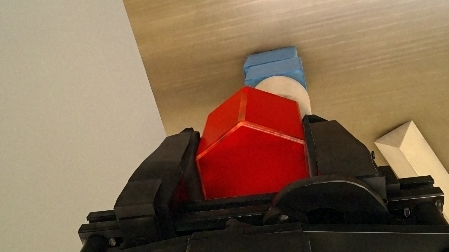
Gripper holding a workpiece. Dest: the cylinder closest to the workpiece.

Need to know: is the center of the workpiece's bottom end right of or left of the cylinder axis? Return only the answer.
left

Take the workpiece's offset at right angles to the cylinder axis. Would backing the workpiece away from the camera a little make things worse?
Yes

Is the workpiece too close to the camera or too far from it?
Too far

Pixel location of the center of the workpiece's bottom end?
(255, 131)

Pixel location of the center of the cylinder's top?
(277, 126)

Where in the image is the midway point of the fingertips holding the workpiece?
(254, 149)

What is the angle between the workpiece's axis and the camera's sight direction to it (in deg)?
23°

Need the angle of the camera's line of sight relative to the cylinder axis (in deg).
22°

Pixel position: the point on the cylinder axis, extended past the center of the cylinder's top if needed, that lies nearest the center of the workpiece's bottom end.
(277, 129)

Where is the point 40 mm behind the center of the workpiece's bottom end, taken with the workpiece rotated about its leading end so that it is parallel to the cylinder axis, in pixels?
(246, 178)

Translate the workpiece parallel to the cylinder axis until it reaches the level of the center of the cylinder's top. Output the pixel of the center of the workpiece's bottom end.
(256, 128)
